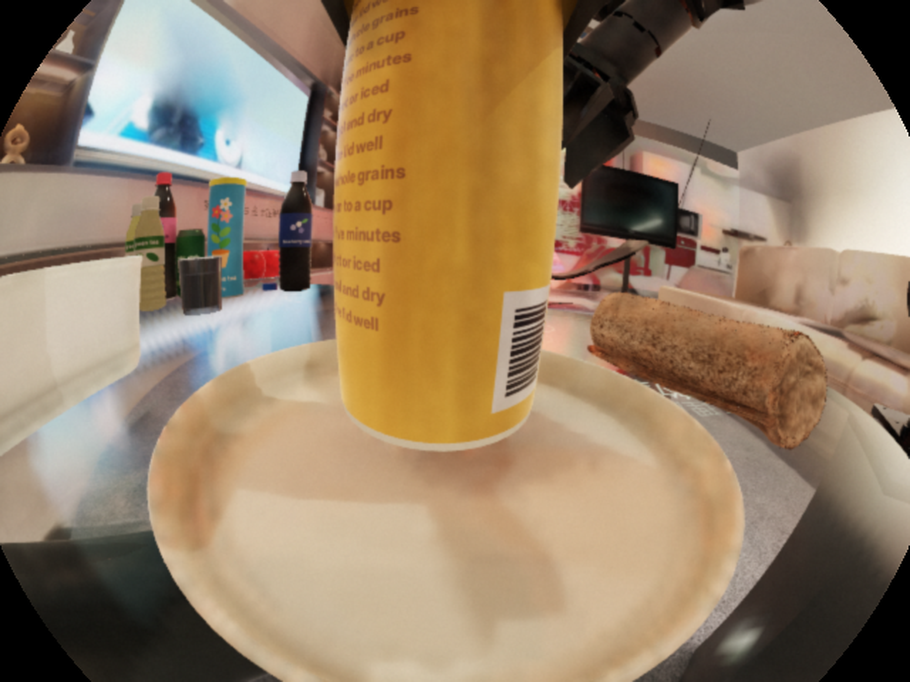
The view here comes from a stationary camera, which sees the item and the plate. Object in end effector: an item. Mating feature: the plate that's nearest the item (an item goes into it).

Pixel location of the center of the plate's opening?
(444, 404)

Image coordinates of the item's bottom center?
(437, 393)

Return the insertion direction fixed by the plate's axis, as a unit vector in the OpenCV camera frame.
[-0.06, 0.97, 0.25]

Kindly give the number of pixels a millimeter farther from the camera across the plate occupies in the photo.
1.2

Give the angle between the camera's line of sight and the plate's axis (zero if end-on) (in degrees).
64.6 degrees

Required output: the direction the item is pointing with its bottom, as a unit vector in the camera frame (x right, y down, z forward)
[-0.05, 0.94, 0.34]

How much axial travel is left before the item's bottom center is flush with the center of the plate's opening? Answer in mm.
4.5 mm

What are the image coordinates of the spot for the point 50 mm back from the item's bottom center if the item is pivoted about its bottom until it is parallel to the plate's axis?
(444, 245)

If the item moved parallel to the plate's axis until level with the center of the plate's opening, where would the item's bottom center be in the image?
(436, 404)

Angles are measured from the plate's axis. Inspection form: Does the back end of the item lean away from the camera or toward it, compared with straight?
The back end leans 5.0° toward the camera.

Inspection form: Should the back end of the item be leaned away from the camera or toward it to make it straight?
The back end should be leaned 5.0° away from the camera.

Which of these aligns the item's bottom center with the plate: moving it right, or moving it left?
right

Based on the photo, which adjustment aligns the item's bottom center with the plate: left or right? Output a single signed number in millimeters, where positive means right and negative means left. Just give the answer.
2.5

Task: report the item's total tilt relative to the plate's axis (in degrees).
5.1 degrees
